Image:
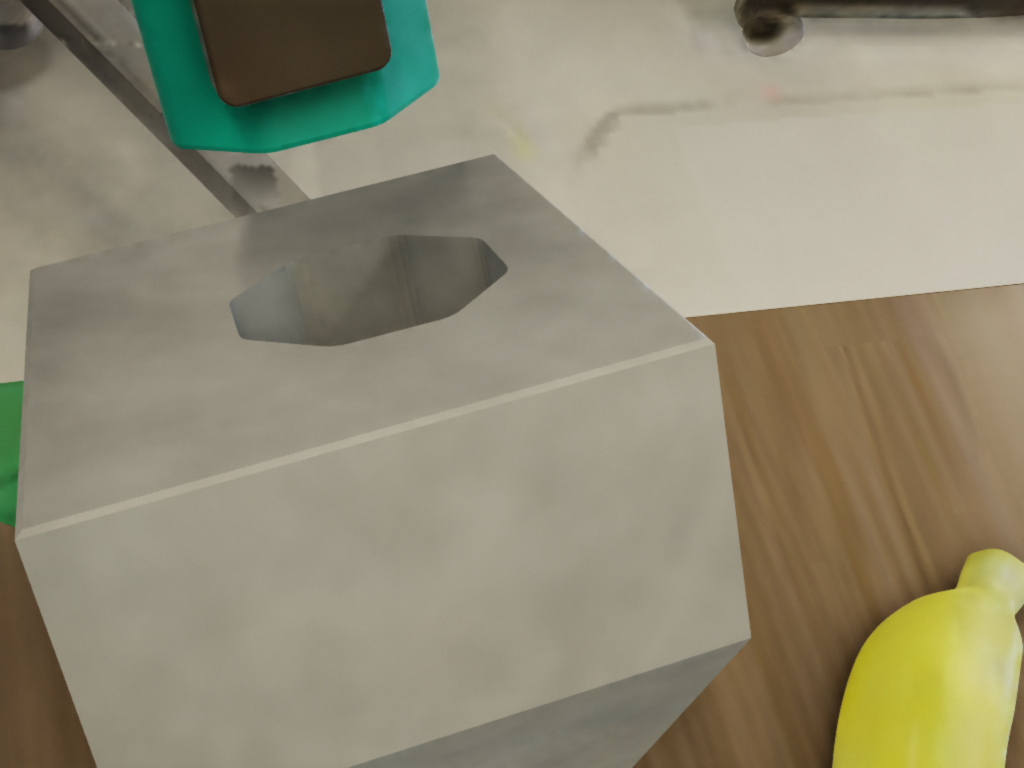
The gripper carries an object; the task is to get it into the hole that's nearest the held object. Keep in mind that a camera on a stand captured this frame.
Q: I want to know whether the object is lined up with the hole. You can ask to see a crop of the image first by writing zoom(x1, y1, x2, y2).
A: zoom(20, 0, 630, 610)
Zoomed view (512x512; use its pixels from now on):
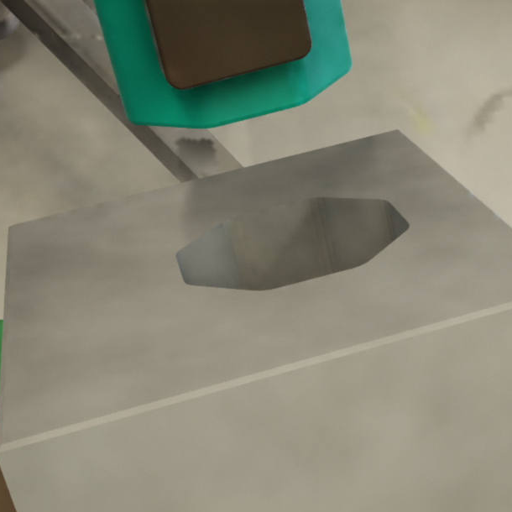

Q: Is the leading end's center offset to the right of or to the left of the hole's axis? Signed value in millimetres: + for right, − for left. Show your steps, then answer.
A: Leading end at [235, 83], hole at [291, 240]
Gap along the axis ≈ 28.7 mm
Pushed straight in, it lands at [273, 244]
Its miss has a component of 18.1 px left
Scale that way ≈ 5.76 px/mm
Offset = 18.1 / 5.76 = 3.1 mm
=> -3.1

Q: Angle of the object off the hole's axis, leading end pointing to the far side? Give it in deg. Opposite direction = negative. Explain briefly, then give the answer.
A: If it were straight, the object would be seen about 78° from end-on
It's seen about 72° from end-on
Its tail end leans 78 - 72 = 6° to the near side, so its leading end points to the far side
=> 6
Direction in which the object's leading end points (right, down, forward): [0.16, 0.85, 0.50]
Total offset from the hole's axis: 3.1 mm
